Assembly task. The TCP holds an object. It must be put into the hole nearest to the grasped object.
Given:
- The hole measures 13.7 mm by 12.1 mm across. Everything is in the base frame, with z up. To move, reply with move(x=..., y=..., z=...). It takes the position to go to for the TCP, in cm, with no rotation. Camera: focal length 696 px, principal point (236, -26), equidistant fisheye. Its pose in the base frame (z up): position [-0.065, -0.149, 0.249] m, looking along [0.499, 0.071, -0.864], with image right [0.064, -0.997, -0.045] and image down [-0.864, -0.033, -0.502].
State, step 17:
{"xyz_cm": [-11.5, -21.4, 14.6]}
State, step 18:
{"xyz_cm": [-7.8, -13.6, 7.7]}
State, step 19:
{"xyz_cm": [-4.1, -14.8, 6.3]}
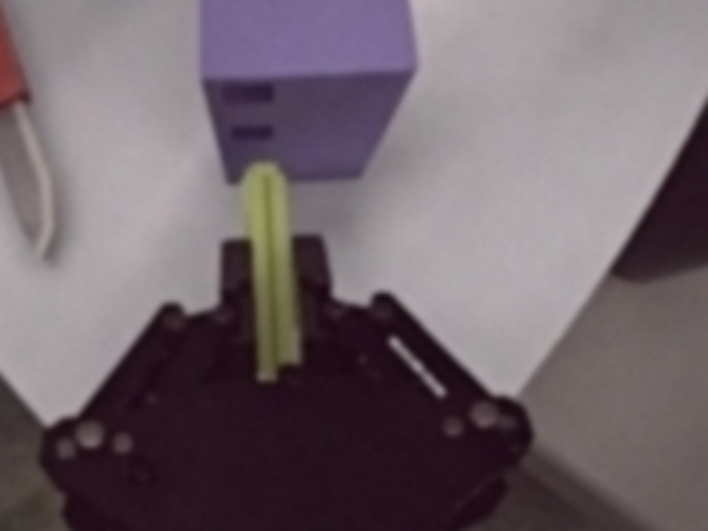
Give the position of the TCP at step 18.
[-7.8, -13.6, 7.7]
